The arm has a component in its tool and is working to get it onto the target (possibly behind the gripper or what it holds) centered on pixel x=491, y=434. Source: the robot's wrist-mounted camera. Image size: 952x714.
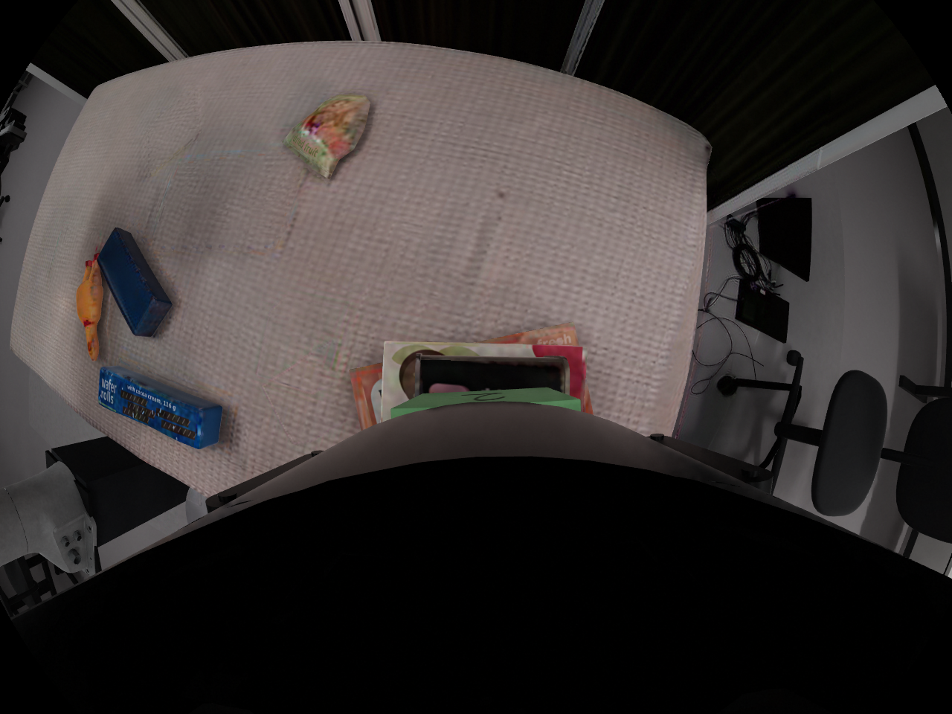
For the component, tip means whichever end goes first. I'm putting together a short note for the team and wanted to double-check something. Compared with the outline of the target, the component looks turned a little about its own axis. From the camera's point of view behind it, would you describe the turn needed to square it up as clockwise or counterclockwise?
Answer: Clockwise
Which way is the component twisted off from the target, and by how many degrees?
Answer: Counterclockwise, 4°
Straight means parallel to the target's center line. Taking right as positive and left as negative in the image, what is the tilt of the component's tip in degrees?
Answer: 3°
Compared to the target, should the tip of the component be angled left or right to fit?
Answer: Left.
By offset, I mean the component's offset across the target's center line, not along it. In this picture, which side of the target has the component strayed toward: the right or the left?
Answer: It has strayed toward the left.
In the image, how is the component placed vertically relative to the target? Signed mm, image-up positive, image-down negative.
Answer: -9 mm
